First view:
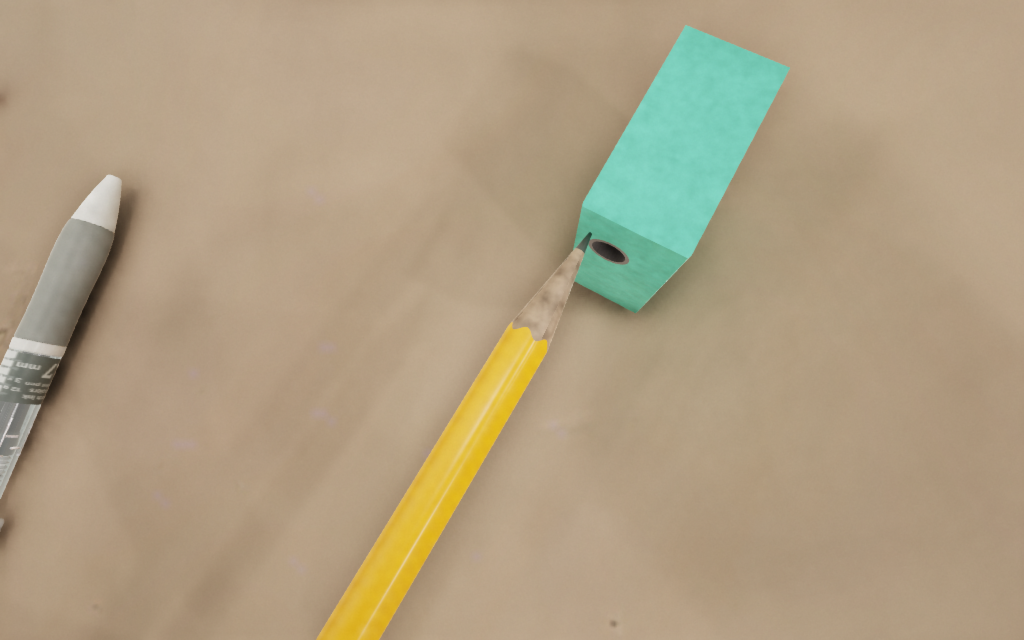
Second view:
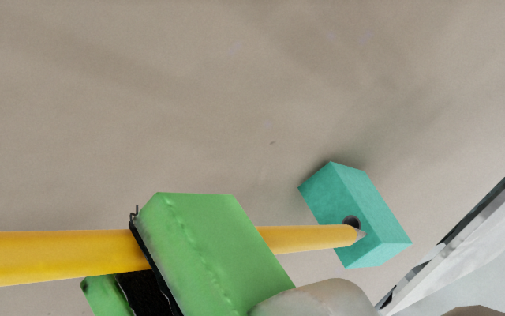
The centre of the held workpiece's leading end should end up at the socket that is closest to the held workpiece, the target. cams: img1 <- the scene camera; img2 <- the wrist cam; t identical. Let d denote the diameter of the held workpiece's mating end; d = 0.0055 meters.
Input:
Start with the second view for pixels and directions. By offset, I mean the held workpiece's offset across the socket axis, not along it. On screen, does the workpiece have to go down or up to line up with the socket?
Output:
Up
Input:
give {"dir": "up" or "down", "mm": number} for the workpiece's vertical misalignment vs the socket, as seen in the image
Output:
{"dir": "down", "mm": 3}
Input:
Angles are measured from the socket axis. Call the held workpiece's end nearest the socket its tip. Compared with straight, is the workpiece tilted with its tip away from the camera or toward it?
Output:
It's tilted with its tip away from the camera.
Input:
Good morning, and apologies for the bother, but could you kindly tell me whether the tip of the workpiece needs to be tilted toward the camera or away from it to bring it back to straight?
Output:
Toward
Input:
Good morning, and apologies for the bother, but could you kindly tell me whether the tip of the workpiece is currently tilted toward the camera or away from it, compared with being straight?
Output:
Away
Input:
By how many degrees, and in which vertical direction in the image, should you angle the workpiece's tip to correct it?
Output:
2.2° down
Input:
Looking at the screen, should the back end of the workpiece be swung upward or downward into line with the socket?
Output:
upward
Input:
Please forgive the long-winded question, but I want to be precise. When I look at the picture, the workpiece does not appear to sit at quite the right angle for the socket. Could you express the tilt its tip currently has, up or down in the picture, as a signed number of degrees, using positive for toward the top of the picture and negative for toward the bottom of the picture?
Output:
+2.2°
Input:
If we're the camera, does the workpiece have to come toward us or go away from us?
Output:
away from us
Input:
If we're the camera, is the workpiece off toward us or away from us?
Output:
toward us
